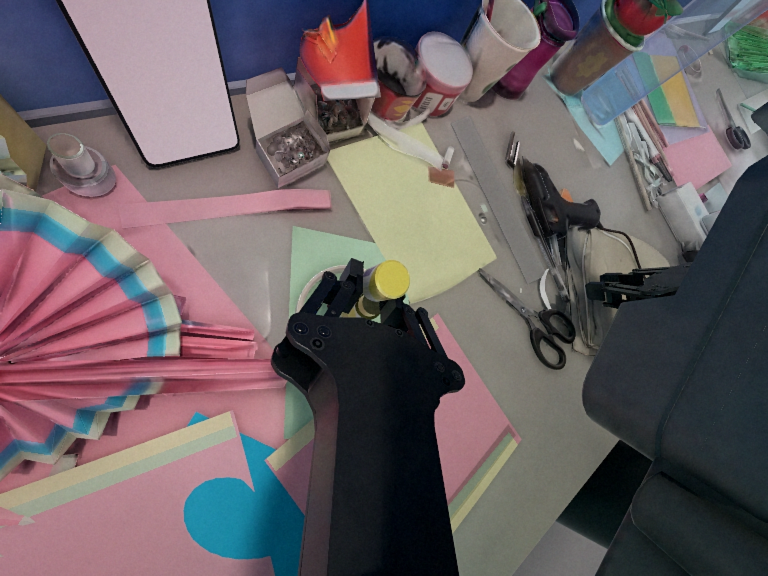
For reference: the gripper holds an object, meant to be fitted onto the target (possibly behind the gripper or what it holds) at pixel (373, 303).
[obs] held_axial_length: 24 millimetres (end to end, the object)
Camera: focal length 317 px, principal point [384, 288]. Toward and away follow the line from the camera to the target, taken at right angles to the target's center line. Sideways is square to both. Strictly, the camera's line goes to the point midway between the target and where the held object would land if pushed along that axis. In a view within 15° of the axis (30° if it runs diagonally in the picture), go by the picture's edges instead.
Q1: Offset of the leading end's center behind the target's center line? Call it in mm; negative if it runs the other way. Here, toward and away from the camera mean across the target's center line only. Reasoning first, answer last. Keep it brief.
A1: Leading end at [376, 284], target at [373, 303]
Gap along the axis ≈ 30.1 mm
Pushed straight on, it lands at [360, 293]
Its miss has a component of 6.8 px toward the viewer
Scale that way ≈ 1.36 px/mm
Offset = 6.8 / 1.36 = 5.0 mm
Answer: -5.0
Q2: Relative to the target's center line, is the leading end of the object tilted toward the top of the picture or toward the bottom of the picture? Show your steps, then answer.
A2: Leading end at [376, 284]
20 mm back along its center line: [390, 279]
If it were straight, that would be at [389, 276]
The difference has a component of 4.0 px toward the bottom of the picture
At about 1.86 px/mm, that's 4.0 / 1.86 = 2.2 mm
Its rear end leans asin(2.2 / 20) = 6° that way, so its leading end points toward the top of the picture
Answer: up
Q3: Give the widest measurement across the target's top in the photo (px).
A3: 24 px
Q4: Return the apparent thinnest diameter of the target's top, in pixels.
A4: 22 px
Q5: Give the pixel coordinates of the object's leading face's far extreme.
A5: [389, 276]
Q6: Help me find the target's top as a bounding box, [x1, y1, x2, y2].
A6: [362, 291, 384, 314]
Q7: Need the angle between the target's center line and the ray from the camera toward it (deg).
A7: 22 deg
